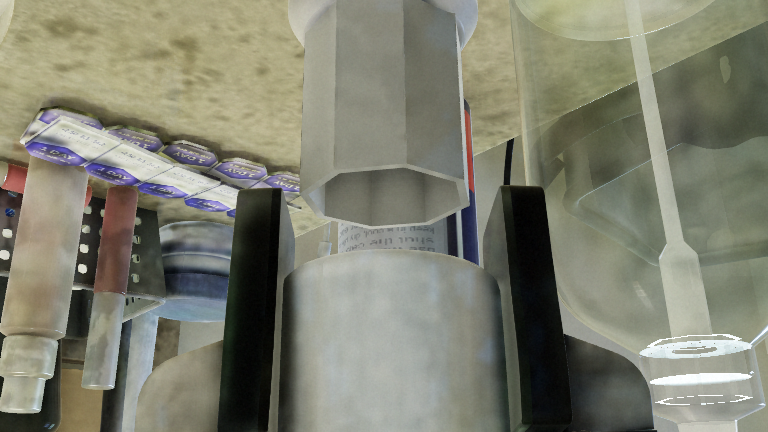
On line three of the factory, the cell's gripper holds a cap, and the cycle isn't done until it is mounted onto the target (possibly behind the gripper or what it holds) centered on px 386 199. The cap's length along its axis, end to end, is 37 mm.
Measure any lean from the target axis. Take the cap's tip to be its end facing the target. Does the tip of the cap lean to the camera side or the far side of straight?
It leans to the far side, by 4°.
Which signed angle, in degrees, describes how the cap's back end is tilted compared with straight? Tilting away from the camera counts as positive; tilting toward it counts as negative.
-4°
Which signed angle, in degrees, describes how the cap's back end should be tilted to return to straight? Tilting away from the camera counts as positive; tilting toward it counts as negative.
+4°
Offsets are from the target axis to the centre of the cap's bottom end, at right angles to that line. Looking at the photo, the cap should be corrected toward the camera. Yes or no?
No
